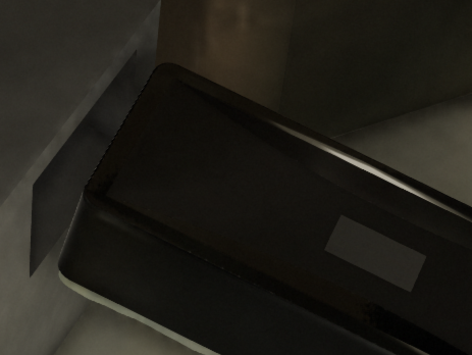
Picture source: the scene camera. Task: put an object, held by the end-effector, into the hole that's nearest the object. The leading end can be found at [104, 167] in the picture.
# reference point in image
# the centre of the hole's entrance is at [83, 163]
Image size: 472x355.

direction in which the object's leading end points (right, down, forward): [-0.89, -0.44, 0.08]
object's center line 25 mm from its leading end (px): [205, 217]
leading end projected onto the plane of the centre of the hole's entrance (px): [80, 156]

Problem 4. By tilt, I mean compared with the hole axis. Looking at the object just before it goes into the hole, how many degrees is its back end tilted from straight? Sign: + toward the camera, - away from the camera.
-11.5°

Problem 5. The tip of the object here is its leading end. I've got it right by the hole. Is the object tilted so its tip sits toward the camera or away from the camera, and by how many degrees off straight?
Tip toward the camera, 11.5°
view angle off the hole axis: 72.8°
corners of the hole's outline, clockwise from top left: [137, 47], [129, 143], [29, 279], [32, 185]

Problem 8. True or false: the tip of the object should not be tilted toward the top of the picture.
True

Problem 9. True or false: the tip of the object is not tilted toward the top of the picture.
False

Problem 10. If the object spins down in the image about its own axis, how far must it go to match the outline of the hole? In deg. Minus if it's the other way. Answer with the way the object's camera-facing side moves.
-0.1

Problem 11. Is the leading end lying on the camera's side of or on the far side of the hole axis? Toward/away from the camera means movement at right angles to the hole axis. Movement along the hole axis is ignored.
camera's side
